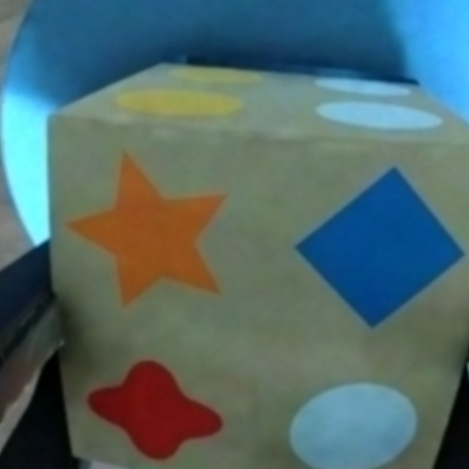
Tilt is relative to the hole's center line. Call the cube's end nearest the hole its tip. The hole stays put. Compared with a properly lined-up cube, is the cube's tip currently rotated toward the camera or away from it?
The tip is rotated 11.8° away from the camera.
